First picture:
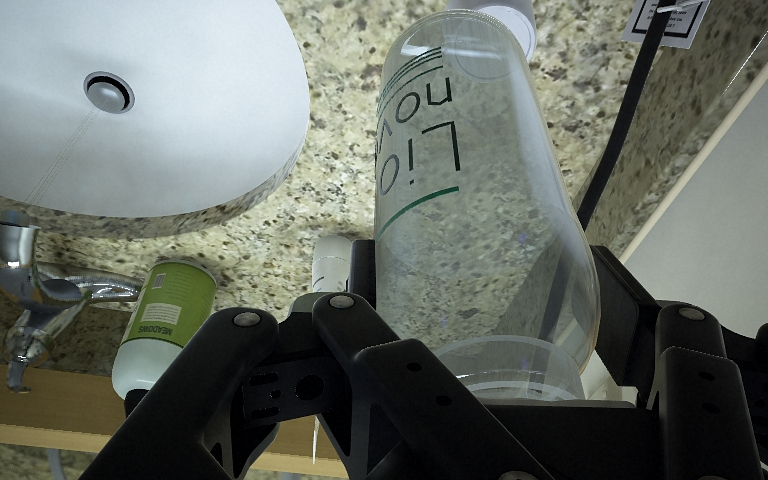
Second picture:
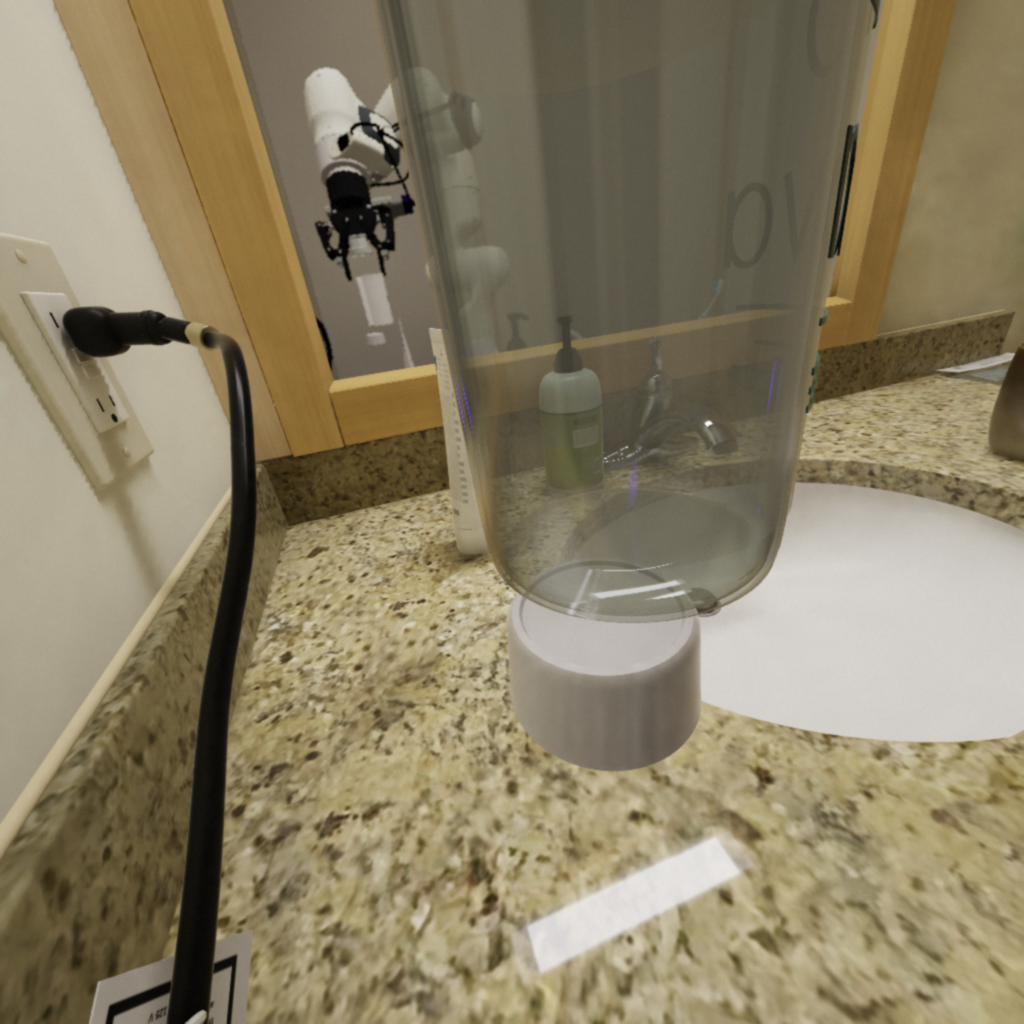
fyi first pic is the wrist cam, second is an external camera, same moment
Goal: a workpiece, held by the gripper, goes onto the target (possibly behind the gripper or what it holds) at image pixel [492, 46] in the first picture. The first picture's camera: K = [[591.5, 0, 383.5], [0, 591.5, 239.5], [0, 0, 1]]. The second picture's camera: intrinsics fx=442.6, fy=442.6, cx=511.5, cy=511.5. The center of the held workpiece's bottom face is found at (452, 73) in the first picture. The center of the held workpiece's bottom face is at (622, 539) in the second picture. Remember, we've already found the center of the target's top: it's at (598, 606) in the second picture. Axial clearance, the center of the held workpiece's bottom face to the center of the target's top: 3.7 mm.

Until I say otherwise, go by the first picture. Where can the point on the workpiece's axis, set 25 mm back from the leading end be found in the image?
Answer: (457, 112)
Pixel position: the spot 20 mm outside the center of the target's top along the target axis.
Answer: (498, 74)
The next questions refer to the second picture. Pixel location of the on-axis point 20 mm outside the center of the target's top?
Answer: (595, 507)
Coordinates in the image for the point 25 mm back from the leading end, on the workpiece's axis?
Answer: (618, 421)
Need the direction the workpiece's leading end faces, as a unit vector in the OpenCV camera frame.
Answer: [0.14, 0.89, 0.44]
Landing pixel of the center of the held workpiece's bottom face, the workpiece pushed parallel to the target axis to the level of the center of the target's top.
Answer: (623, 554)
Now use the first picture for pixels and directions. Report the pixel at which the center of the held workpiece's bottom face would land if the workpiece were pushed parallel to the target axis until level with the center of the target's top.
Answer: (451, 68)
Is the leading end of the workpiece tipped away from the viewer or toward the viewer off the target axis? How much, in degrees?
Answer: 1 degree toward
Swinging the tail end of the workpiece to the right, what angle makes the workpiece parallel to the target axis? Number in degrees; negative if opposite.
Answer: -1
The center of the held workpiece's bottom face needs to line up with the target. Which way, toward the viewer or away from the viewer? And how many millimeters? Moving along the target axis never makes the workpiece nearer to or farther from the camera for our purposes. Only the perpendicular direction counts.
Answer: 6 mm toward
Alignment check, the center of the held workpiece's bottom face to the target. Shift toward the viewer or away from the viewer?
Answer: toward
